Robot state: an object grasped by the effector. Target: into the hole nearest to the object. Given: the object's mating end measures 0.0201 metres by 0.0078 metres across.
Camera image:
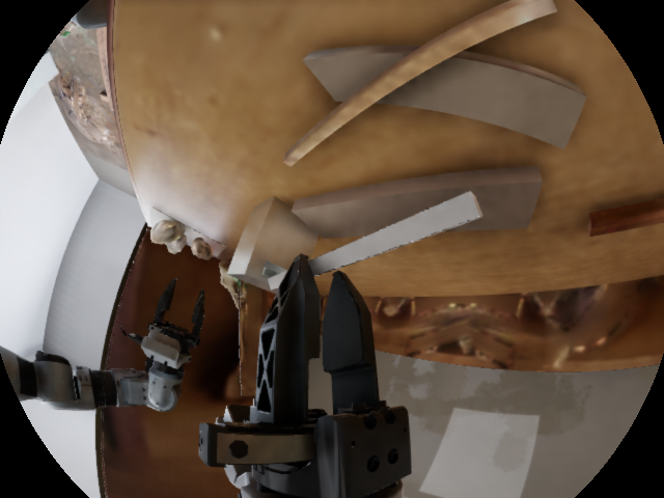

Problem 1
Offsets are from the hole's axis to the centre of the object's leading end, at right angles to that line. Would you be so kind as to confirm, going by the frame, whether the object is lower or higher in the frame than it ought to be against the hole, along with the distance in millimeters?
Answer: Lower, 5 mm

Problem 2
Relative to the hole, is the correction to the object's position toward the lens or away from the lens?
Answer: Toward the lens

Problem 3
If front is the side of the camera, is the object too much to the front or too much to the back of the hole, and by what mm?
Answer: Too much to the back, 2 mm.

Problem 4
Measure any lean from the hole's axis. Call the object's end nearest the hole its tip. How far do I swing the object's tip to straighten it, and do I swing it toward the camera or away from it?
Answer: 3°, toward the camera

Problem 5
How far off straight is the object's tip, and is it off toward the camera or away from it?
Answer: 3°, away from the camera

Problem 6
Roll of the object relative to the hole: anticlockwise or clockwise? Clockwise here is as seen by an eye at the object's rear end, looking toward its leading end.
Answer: Anticlockwise

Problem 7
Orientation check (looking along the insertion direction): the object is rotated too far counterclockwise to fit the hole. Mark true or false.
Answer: True

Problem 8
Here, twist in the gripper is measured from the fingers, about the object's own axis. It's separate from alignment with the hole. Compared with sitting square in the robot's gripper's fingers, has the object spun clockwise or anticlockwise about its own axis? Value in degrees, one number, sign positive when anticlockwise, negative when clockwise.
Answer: 31

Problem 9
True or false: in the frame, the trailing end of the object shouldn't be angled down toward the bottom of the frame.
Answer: False
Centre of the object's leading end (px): [281, 281]
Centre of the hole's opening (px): [277, 273]
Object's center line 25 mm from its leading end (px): [301, 273]
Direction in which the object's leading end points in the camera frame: [-0.63, 0.28, 0.72]
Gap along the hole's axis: 2 mm
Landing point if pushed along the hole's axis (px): [280, 281]
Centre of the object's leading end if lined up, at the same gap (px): [279, 273]
